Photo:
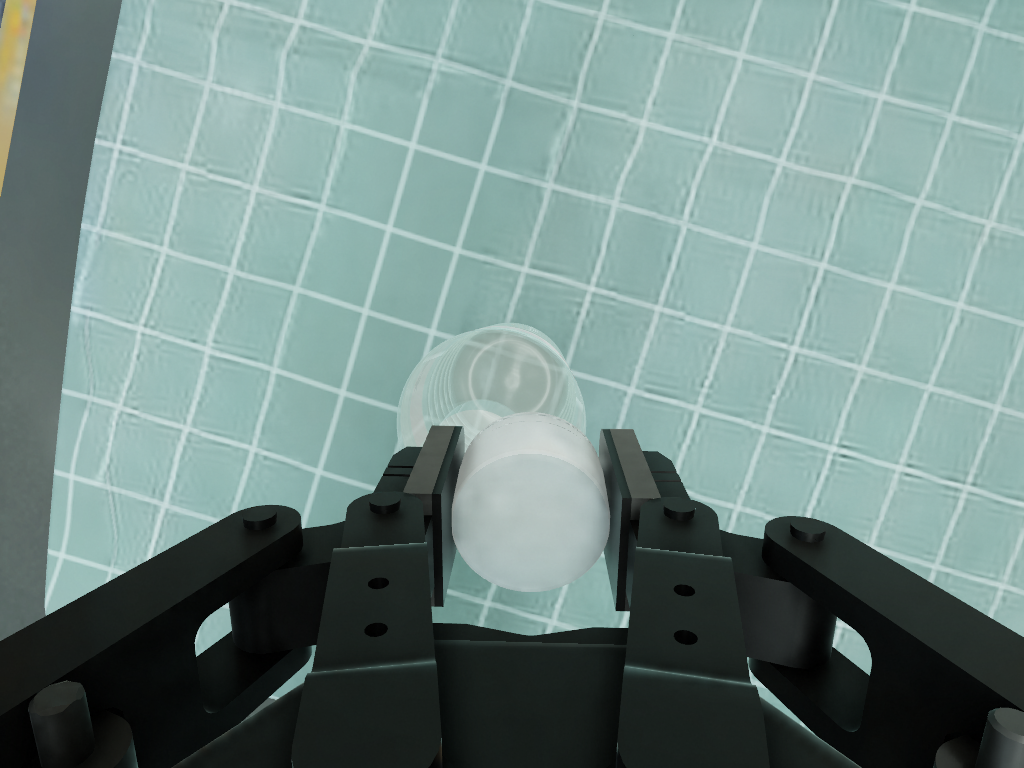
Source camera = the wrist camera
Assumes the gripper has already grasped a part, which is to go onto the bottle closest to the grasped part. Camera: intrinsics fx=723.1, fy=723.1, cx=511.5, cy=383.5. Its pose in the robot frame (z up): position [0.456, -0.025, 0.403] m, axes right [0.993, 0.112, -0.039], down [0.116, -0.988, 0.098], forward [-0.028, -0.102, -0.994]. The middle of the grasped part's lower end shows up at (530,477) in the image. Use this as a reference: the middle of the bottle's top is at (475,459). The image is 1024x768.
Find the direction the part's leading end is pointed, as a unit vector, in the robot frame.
[-0.03, 0.22, -0.97]
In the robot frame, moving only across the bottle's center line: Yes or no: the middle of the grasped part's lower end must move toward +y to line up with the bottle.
No
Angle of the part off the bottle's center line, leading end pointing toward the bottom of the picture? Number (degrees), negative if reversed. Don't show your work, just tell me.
-13
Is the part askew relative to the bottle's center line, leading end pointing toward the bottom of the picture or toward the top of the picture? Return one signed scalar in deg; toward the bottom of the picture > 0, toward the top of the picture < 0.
-13
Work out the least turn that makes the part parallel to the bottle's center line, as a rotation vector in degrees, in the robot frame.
[-13, -2, 0]
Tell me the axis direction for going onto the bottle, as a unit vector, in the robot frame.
[0.00, 0.00, -1.00]
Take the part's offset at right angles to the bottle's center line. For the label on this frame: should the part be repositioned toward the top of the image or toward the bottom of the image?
Bottom
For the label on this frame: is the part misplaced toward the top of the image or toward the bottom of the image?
Top
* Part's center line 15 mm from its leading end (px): (530,511)
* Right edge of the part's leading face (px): (601,477)
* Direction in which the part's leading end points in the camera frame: [0.03, -0.32, 0.95]
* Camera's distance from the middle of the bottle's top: 18.8 cm
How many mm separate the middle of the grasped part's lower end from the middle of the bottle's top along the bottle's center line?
Can't tell exactly when looking along the axis: probably 25 to 45 mm. A side view would settle it.
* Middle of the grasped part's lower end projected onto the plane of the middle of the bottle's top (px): (532,451)
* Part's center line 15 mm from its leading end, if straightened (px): (529,494)
